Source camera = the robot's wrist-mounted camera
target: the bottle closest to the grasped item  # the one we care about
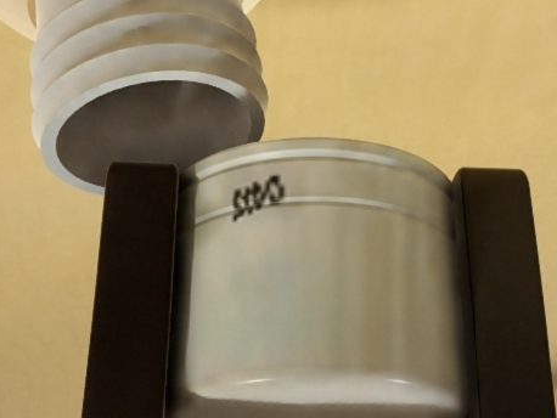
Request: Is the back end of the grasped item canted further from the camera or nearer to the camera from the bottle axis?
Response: Further

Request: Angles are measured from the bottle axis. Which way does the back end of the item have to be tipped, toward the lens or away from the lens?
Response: Toward the lens

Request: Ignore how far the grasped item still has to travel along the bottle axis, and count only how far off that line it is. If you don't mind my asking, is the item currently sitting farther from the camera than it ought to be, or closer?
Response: farther

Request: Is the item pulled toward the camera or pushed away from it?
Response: pushed

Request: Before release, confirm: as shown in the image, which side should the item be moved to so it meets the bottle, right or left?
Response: Left

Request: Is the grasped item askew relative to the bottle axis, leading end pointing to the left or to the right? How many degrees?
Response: 11° right

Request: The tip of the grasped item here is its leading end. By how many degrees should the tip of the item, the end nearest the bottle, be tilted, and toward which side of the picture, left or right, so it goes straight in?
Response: 11° to the left

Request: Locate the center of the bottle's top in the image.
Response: (155, 138)

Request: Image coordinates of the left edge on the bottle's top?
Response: (42, 160)

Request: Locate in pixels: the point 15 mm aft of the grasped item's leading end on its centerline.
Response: (312, 338)

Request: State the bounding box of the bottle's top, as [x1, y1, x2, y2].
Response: [39, 70, 266, 197]

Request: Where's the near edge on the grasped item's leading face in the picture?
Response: (306, 134)

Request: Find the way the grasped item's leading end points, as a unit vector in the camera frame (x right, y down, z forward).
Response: [-0.01, -0.79, 0.61]

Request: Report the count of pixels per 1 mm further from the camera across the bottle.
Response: 4.9

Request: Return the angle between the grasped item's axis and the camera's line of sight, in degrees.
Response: 66

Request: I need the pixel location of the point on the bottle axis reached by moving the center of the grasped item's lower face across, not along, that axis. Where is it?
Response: (163, 209)

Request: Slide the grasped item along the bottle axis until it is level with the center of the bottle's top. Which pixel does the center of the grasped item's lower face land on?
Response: (296, 134)

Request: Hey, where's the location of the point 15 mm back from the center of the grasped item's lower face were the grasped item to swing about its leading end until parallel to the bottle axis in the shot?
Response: (341, 330)

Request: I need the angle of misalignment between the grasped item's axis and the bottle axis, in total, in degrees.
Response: 12
